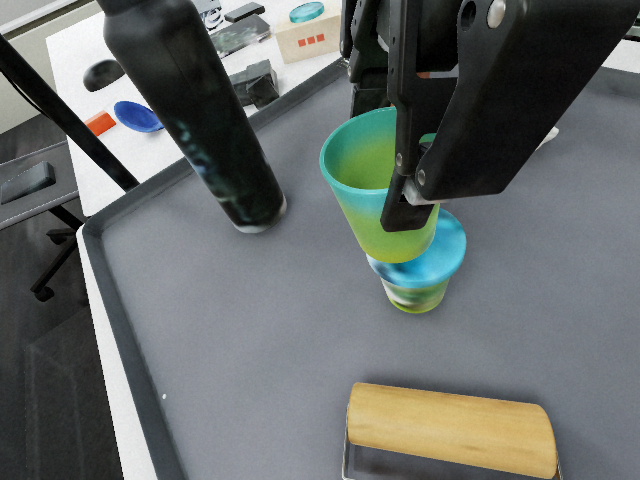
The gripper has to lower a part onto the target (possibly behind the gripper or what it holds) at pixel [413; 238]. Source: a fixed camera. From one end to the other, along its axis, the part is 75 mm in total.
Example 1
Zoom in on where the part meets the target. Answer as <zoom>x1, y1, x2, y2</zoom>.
<zoom>300, 110, 540, 350</zoom>
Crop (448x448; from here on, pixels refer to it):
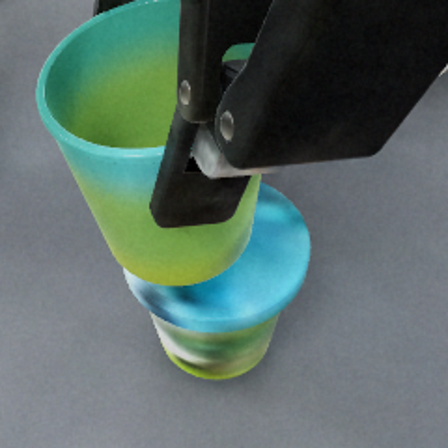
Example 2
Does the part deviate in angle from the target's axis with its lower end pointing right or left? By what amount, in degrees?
right, 2°
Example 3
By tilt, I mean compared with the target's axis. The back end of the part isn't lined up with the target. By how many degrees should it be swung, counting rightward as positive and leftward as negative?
+2°
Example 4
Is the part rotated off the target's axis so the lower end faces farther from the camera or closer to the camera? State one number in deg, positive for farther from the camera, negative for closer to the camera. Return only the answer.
1
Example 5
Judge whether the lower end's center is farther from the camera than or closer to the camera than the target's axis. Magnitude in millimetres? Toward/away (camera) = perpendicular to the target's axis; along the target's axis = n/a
closer, 7.9 mm
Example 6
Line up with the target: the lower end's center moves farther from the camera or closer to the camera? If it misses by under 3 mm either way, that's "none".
farther
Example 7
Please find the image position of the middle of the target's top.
x=211, y=239
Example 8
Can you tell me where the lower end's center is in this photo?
x=177, y=229
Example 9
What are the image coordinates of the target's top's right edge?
x=310, y=233
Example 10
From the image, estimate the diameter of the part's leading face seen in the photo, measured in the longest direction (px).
141 px
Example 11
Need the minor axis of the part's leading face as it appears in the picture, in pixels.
110 px
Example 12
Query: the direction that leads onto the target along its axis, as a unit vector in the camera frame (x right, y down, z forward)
[0.24, 0.59, 0.77]
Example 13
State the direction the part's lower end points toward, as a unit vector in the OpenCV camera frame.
[0.27, 0.57, 0.77]
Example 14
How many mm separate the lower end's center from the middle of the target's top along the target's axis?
18.1 mm
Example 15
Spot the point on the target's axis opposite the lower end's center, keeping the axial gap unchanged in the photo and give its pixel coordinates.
x=210, y=210
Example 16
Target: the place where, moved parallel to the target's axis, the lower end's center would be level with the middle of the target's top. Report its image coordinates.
x=180, y=257
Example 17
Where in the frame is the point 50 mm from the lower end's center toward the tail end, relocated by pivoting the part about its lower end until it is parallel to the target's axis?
x=168, y=129
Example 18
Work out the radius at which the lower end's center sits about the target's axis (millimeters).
14.4 mm
